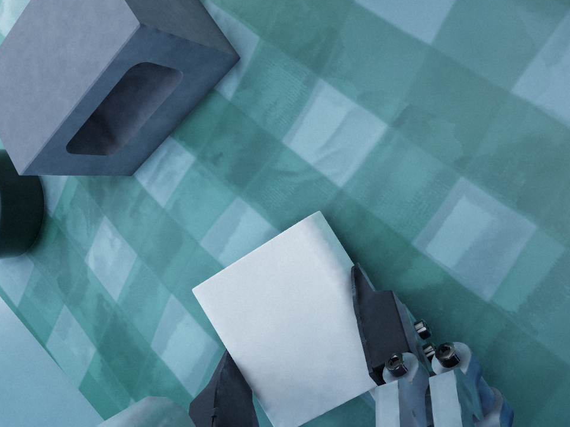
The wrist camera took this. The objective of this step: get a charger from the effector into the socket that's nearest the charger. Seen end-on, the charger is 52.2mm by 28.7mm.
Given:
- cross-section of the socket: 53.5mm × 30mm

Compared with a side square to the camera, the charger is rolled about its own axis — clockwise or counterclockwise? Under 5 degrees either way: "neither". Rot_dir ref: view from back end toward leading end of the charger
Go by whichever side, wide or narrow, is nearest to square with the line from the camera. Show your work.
Across its leading end, its midline runs from (201, 283) to (315, 212)
Square to the camera, that would run from (195, 287) to (316, 211)
So it's rolled about 19° counterclockwise
Answer: counterclockwise
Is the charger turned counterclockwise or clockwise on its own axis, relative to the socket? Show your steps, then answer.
Across its leading end, its midline runs from (201, 283) to (315, 212)
Matched to the socket, that would run from (207, 280) to (311, 214)
So it's rolled about 11° clockwise
Answer: clockwise
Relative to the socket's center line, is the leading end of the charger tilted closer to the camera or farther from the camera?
closer
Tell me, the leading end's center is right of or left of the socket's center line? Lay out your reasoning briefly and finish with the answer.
Leading end at (256, 249), socket at (125, 112)
Gap along the axis ≈ 77.0 mm
Pushed straight in, it lands at (156, 93)
Its miss has a component of 37.5 px right
Scale that way ≈ 2.48 px/mm
Offset = 37.5 / 2.48 = 15.1 mm
Answer: right
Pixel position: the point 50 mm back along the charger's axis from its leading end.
(329, 367)
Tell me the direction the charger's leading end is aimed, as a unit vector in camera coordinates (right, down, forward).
[-0.53, -0.85, 0.08]
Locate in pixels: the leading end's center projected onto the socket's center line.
(221, 271)
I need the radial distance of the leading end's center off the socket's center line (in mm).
15.1 mm
